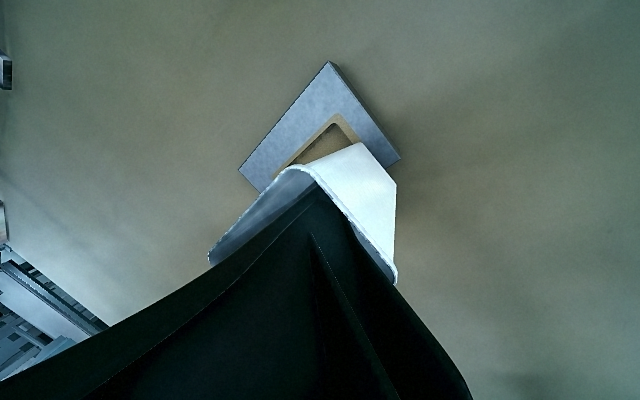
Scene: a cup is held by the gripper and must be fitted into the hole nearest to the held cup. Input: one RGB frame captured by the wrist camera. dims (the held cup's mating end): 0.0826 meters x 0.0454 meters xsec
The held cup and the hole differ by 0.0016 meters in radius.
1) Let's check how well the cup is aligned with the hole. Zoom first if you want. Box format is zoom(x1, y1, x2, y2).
zoom(220, 70, 460, 310)
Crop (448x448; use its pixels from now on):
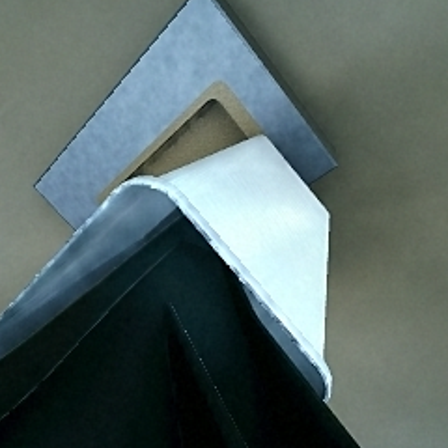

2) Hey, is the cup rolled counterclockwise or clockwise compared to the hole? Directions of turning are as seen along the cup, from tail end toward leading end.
Counterclockwise

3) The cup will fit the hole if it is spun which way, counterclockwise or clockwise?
clockwise

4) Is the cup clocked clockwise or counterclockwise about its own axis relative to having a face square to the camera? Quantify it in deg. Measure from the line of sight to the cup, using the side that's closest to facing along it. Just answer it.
Clockwise, 11.9 deg

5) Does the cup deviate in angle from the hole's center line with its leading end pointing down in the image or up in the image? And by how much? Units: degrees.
Down, 4.0 deg

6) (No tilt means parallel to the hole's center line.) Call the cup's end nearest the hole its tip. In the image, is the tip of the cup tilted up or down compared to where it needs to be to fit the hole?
down

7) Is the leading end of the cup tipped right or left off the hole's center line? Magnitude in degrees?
Right, 5.0 deg

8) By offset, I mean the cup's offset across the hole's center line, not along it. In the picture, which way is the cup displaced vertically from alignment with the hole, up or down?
Down

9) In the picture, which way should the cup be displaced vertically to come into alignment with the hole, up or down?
Up

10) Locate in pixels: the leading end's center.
(223,230)

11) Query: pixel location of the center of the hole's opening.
(183,188)

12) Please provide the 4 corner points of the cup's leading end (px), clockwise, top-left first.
(139,240), (262,130), (333,217), (195,305)

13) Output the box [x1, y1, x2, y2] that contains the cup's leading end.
[139, 130, 333, 305]

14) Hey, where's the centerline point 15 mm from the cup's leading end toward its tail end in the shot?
(213,243)

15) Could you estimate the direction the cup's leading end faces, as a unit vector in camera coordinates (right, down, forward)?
[0.39, -0.39, 0.84]

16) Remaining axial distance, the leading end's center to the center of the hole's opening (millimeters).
28 mm

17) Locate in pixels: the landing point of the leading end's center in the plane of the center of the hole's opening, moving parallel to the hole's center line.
(235,206)

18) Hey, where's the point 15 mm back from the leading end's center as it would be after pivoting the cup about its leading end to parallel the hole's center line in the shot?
(216,245)

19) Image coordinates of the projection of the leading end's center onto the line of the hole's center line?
(165,209)
